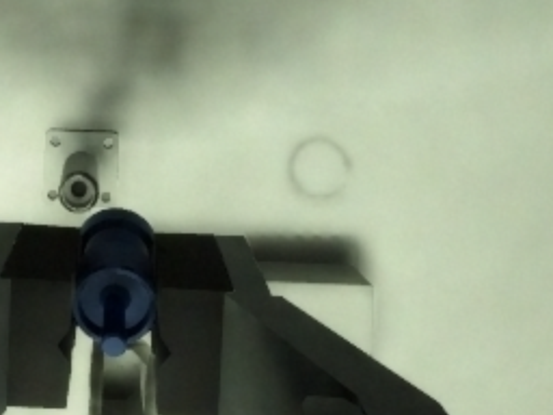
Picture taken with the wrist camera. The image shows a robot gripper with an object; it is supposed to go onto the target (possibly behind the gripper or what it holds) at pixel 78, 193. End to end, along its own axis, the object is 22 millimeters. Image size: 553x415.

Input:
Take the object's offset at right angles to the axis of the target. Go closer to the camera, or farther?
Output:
Closer.
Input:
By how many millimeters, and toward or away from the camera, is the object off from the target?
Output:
5.2 mm away from the camera.
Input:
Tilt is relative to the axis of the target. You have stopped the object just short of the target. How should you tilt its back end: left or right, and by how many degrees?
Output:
Right, 4°
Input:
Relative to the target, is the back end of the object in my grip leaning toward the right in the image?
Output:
No
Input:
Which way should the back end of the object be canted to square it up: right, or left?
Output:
It should be canted right.
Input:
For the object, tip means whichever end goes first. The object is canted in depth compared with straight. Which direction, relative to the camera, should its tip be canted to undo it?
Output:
Away from the camera
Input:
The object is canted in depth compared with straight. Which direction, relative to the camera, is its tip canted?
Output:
Toward the camera
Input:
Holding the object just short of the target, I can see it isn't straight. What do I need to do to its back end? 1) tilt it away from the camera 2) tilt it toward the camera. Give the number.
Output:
2
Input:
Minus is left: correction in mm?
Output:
-7.3 mm
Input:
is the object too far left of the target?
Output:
no
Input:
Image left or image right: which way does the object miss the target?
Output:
Image right
